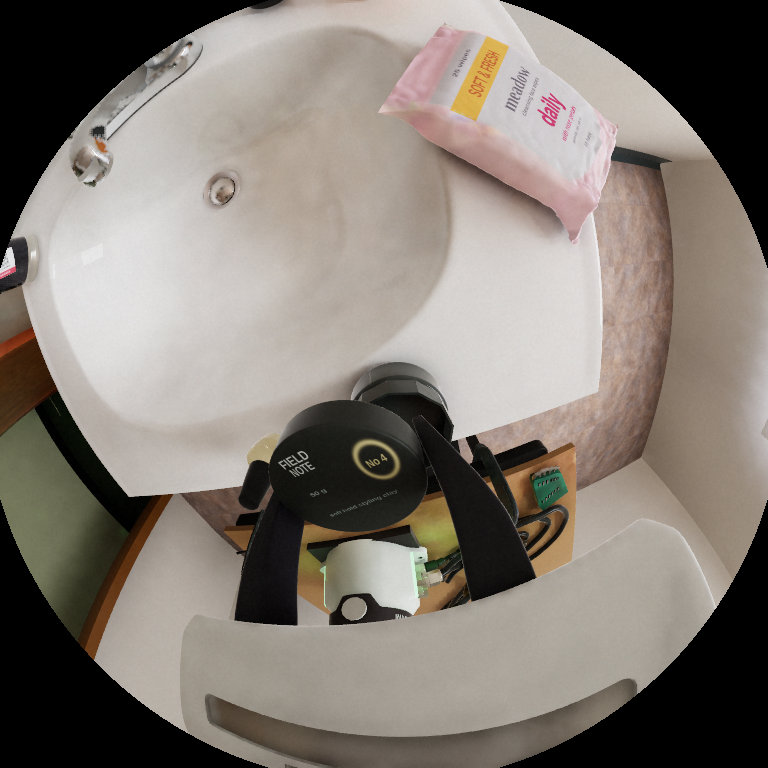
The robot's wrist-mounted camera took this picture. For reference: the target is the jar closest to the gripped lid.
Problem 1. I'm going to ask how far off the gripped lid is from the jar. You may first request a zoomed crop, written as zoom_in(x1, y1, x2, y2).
zoom_in(130, 270, 440, 580)
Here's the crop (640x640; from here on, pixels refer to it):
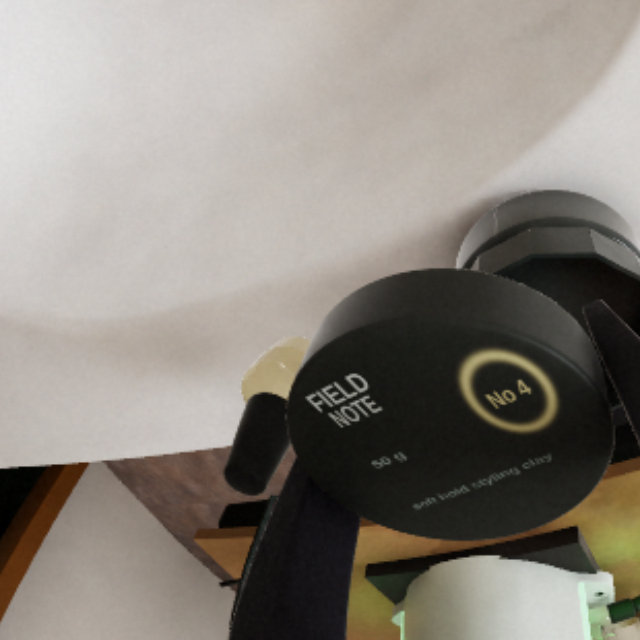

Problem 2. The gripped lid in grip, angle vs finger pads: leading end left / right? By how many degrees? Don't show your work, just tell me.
0 deg

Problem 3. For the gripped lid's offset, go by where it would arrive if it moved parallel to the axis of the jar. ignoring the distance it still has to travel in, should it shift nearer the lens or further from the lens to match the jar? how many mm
further from the lens, 9.6 mm
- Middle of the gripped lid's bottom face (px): (453, 395)
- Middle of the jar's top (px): (559, 349)
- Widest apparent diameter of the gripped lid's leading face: 296 px
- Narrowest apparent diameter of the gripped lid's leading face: 219 px
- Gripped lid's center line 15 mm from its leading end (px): (448, 439)
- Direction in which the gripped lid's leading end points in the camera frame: [-0.03, -0.45, 0.89]
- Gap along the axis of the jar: 29.9 mm
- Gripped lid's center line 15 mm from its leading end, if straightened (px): (448, 439)
